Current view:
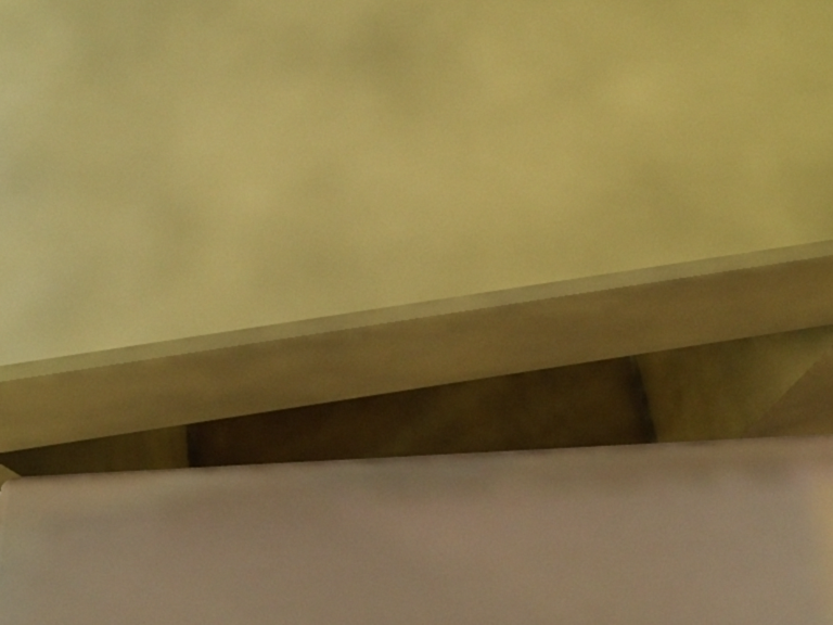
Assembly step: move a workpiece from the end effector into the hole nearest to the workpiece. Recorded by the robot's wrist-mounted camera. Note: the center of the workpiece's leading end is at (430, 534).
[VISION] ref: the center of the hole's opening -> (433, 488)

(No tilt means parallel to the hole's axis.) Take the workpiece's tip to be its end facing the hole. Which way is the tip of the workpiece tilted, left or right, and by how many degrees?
Right, 6.0 degrees
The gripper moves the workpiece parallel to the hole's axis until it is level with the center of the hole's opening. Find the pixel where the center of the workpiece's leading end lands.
(423, 486)
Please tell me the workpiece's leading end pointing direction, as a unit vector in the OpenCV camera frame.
[-0.05, -0.92, 0.39]
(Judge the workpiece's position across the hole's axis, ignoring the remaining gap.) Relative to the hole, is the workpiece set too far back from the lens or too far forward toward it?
Too far forward toward the lens, 2 mm.
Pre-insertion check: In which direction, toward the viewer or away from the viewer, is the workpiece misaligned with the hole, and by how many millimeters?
Toward the viewer, 2 mm
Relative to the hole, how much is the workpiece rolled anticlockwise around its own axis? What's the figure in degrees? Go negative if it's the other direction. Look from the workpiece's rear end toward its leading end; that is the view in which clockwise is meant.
-0.1
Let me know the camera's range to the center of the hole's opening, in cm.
10.0 cm
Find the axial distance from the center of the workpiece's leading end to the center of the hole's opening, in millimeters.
5
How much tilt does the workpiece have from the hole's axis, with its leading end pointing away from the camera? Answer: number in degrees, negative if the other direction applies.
0.3
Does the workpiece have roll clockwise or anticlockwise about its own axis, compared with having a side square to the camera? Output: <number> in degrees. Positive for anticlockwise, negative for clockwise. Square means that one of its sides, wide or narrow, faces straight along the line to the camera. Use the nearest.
0.2
